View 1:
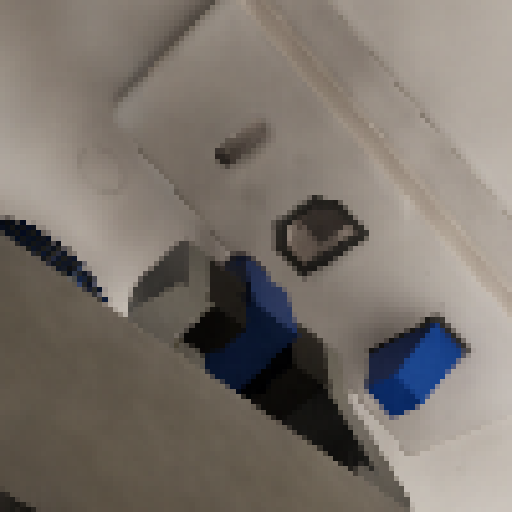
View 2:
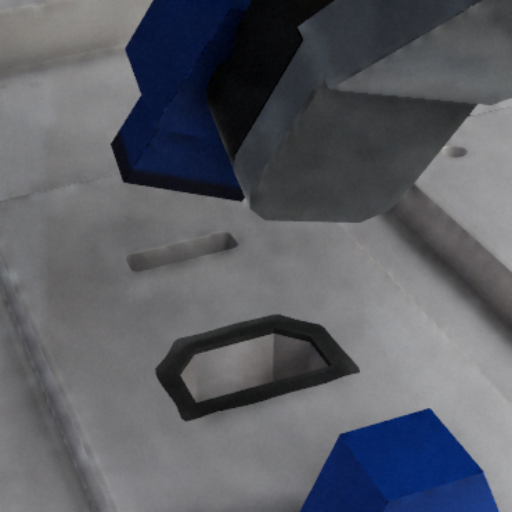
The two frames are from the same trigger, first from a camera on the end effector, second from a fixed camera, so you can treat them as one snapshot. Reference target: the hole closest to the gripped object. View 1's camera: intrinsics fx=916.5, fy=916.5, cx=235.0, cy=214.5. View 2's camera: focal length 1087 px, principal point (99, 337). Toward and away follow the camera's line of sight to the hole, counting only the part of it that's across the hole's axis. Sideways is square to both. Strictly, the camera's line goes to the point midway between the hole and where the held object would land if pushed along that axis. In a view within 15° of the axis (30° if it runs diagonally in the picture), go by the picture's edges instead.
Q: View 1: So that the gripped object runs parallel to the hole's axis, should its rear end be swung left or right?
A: Left
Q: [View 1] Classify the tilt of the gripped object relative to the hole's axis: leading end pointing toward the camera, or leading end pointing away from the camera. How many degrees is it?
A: Away, 22 degrees
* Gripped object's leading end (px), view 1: (226, 283)
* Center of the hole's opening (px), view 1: (314, 234)
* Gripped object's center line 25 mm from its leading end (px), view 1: (237, 351)
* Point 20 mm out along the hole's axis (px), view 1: (279, 279)
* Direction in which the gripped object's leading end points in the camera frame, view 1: [-0.09, -0.45, 0.89]
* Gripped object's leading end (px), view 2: (175, 166)
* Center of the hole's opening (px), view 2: (250, 360)
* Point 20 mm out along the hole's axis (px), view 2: (249, 229)
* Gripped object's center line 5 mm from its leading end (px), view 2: (196, 136)
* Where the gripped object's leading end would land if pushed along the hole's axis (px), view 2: (184, 341)
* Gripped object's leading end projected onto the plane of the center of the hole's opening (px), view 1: (277, 223)
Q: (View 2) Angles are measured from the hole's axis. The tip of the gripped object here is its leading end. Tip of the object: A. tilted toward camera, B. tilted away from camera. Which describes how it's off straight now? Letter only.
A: B
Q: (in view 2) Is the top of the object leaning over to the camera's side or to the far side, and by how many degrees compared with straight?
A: To the camera's side, 10 degrees.
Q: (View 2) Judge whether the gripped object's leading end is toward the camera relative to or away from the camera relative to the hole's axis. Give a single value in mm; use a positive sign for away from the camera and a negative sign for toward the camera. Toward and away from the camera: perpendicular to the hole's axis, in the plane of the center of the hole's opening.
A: 4.2
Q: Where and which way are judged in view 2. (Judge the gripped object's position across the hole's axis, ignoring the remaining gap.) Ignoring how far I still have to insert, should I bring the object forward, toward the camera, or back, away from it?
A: I should bring it forward.
